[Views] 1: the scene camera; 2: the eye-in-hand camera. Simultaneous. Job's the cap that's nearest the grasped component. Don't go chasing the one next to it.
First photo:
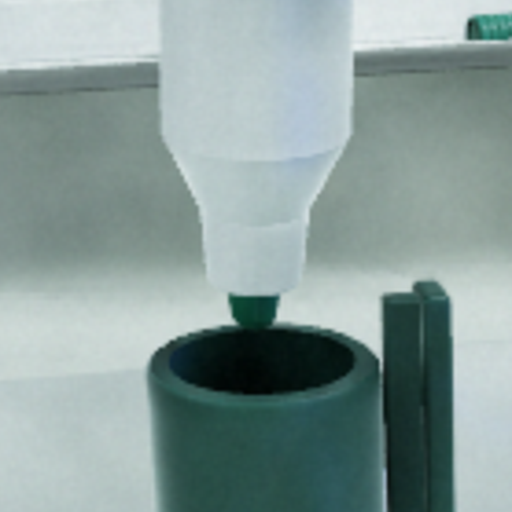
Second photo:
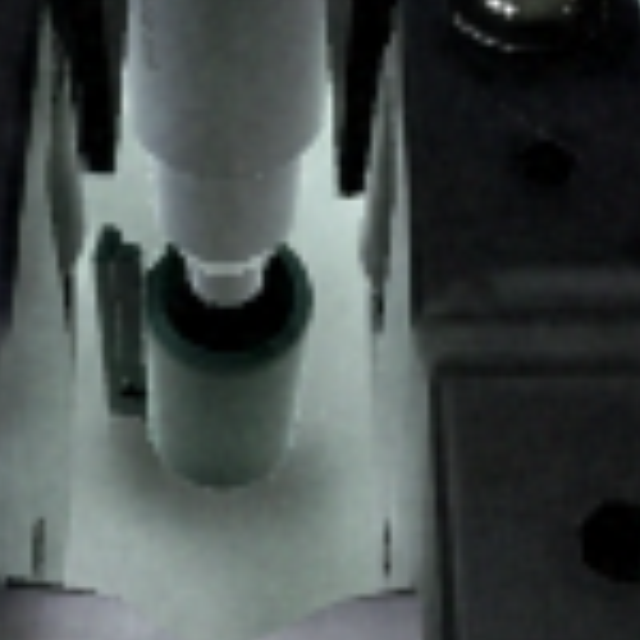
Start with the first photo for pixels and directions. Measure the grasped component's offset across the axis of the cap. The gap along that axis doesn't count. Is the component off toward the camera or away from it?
away

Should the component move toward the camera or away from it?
toward

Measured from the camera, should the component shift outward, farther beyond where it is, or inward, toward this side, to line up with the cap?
Inward

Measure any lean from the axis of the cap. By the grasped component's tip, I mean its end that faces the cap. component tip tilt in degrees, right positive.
-2

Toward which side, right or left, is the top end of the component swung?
right

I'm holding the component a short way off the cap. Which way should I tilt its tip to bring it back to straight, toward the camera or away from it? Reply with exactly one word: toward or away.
toward
